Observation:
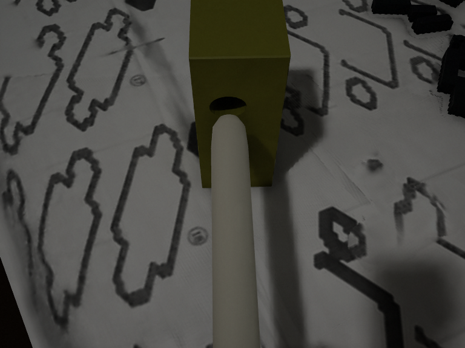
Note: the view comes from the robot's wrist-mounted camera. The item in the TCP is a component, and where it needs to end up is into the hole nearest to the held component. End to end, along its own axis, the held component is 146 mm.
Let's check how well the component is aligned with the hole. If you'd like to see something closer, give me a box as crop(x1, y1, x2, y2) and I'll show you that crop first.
crop(140, 70, 350, 280)
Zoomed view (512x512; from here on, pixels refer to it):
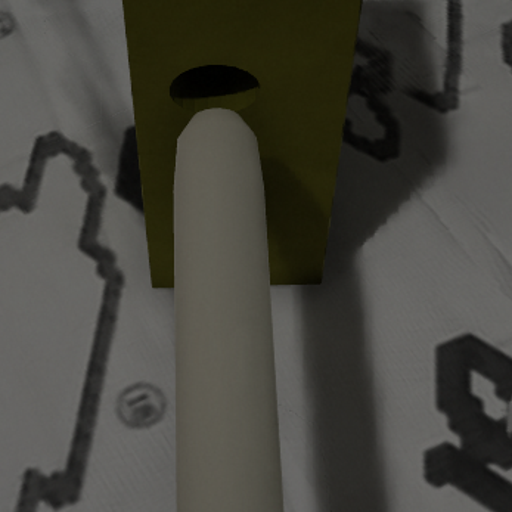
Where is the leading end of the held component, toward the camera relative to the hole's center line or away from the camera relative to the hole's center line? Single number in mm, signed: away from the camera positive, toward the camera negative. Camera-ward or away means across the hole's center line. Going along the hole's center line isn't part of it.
-3
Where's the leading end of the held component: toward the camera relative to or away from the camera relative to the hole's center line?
Toward
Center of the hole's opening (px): [214, 90]
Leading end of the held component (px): [216, 120]
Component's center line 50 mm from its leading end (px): [228, 444]
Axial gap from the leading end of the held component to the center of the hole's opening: 9 mm
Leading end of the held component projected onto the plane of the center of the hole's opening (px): [214, 75]
